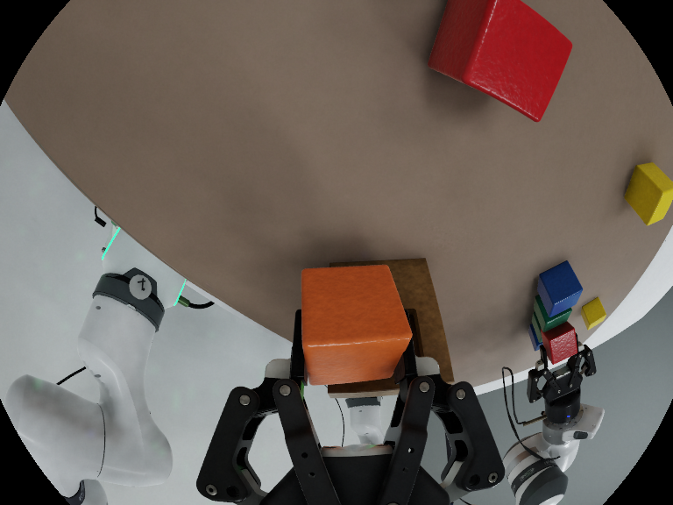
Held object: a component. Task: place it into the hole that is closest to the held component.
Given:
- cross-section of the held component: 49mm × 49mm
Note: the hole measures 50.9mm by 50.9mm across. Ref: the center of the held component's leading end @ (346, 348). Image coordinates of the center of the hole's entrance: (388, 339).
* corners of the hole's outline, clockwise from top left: (353, 312), (415, 308), (426, 368), (355, 374)
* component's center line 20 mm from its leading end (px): (348, 331)
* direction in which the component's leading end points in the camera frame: [-0.03, 0.77, 0.63]
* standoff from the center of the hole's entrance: 27.1 mm
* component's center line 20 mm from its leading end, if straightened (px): (345, 336)
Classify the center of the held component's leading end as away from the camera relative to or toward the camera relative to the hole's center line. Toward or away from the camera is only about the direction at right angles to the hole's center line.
toward
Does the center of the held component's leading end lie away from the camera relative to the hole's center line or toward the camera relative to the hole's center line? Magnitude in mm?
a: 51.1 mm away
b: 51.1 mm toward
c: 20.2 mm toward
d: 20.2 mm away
c
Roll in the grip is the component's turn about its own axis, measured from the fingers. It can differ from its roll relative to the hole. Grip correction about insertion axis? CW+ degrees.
+5°
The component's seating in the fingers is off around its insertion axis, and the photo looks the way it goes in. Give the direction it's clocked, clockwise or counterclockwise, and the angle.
counterclockwise, 5°
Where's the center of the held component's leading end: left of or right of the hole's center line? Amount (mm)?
27.7 mm left
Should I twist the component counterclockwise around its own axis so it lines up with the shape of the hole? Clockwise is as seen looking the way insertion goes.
no
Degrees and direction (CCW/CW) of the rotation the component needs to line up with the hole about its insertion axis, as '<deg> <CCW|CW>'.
6 CW
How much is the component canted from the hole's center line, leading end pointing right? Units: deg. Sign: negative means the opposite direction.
-4
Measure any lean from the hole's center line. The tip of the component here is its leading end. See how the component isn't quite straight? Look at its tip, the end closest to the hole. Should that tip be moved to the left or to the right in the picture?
Right
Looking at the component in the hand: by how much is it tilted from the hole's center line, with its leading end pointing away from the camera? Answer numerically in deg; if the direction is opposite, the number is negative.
-10
